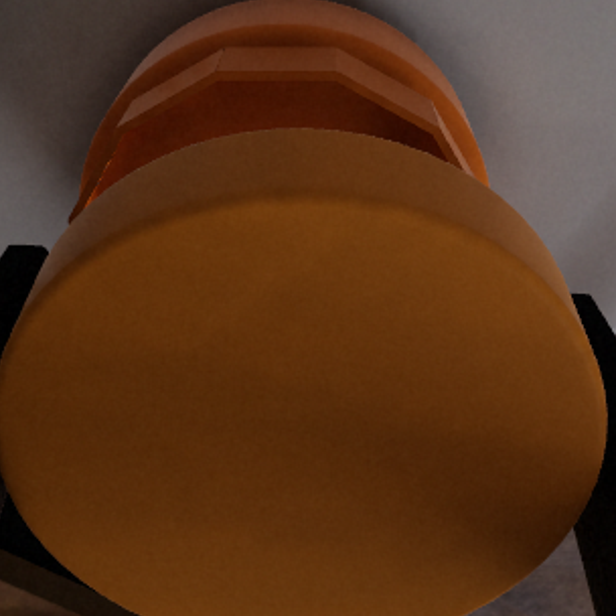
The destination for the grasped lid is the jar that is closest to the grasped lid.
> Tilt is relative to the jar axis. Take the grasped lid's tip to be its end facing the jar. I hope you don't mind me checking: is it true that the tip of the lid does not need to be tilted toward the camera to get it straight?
Yes

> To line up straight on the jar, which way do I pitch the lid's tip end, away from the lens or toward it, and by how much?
Away from the lens, 5°

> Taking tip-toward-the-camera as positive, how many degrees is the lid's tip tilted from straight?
5 degrees

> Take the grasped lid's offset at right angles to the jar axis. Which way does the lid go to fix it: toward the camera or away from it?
Toward the camera, 3 mm.

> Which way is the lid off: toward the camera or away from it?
Away from the camera, 3 mm.

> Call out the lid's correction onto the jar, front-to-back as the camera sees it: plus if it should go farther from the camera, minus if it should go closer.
-3 mm

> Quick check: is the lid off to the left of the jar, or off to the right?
It's off to the right.
